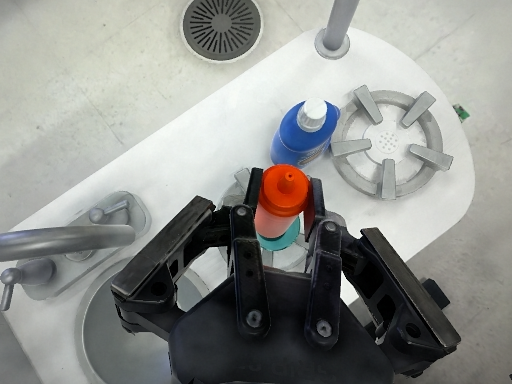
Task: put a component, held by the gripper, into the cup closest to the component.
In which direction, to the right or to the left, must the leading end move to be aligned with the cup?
right
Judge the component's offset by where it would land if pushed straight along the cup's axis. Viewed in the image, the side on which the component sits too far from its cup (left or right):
Left
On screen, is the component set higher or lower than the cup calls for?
higher
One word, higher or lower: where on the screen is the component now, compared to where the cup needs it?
higher
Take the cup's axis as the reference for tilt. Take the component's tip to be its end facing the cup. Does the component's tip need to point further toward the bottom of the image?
No
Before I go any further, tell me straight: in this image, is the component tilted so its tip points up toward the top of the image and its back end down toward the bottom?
No
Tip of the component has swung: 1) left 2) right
1
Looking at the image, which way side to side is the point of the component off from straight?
Left
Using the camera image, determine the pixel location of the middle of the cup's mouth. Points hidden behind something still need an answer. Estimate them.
(274, 224)
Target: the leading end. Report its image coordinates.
(270, 218)
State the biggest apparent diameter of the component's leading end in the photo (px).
39 px
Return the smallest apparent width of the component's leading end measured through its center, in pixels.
38 px
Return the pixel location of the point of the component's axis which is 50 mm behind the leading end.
(277, 204)
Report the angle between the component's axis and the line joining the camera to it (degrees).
13.6°
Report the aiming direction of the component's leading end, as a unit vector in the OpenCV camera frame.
[-0.05, 0.30, 0.95]
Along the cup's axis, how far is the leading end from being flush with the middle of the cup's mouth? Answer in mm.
Hard to tell when looking along the axis: roughly 0 to 12 mm. A look from the side would help.
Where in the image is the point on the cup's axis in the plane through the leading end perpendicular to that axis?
(274, 224)
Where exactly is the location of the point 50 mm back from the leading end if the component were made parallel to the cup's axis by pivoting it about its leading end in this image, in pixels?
(272, 215)
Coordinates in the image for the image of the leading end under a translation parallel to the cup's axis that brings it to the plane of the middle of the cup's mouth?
(270, 219)
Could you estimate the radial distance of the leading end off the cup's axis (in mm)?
5.8 mm
